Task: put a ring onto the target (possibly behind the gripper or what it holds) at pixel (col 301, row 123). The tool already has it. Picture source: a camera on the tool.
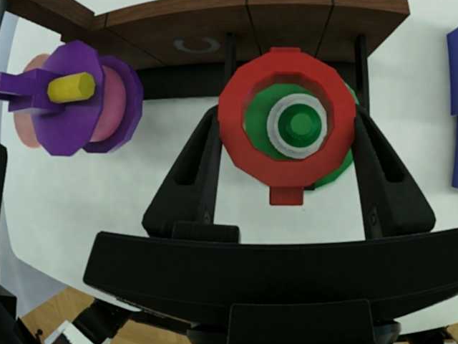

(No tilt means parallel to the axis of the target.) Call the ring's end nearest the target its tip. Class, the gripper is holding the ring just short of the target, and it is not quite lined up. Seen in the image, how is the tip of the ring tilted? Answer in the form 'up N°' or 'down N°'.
down 10°
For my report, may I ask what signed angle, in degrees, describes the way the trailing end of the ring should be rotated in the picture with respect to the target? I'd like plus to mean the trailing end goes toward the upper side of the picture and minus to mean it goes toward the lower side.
-10°
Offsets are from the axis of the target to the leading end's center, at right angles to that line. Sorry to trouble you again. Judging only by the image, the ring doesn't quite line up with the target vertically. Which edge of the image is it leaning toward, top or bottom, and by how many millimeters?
Bottom, 1.9 mm
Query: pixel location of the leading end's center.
(286, 122)
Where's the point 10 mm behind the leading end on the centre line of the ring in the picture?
(287, 116)
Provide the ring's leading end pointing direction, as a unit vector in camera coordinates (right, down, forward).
[0.04, 0.13, 0.99]
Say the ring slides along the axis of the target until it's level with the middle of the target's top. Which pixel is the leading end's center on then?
(285, 126)
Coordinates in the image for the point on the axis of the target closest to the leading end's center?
(307, 118)
